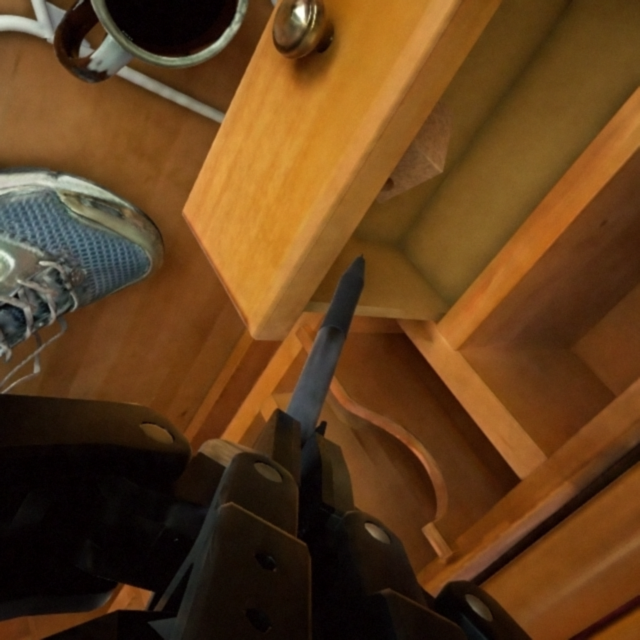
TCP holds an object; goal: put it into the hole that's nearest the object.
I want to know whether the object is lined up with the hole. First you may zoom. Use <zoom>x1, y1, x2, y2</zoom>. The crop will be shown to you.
<zoom>230, 120, 480, 370</zoom>
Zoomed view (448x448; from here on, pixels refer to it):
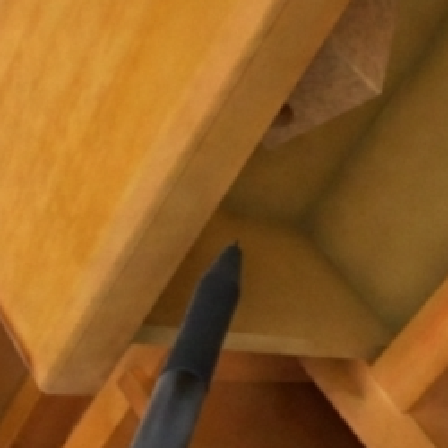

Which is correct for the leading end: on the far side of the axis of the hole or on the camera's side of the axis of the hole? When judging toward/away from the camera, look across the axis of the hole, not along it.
Far side

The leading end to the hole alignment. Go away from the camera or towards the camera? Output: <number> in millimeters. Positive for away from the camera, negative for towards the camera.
-3.6

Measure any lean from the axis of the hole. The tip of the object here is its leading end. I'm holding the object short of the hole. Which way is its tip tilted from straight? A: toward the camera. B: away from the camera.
B

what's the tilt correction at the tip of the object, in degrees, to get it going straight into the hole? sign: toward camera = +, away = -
+22°

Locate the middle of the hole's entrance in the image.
(272, 113)

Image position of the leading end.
(237, 240)

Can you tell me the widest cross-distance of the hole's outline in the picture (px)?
43

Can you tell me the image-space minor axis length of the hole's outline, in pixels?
30

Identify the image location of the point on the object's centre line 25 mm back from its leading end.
(214, 307)

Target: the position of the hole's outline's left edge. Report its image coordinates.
(251, 108)

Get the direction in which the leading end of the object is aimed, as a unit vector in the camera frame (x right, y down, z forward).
[0.23, -0.60, 0.76]

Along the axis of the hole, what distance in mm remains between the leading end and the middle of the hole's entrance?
33.3 mm

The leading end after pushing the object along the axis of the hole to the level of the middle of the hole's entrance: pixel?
(268, 123)

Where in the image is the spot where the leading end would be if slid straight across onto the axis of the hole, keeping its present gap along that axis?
(241, 231)
